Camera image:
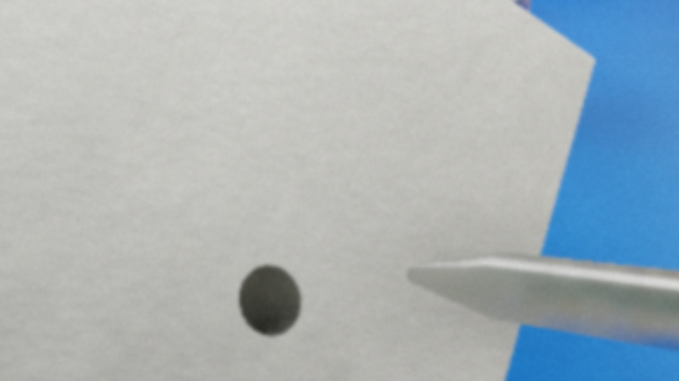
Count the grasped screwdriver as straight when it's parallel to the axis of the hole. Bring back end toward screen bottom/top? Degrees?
Toward screen top, 12°
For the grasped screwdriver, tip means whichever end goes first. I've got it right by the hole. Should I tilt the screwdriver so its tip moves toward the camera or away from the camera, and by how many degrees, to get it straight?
Tip away from the camera, 3°
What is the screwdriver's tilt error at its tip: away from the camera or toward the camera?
The tip is off by 3° toward the camera.
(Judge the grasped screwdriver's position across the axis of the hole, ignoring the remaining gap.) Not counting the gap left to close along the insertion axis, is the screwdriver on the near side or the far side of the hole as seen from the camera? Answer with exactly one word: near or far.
far
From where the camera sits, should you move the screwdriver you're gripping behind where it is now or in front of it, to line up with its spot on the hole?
In front
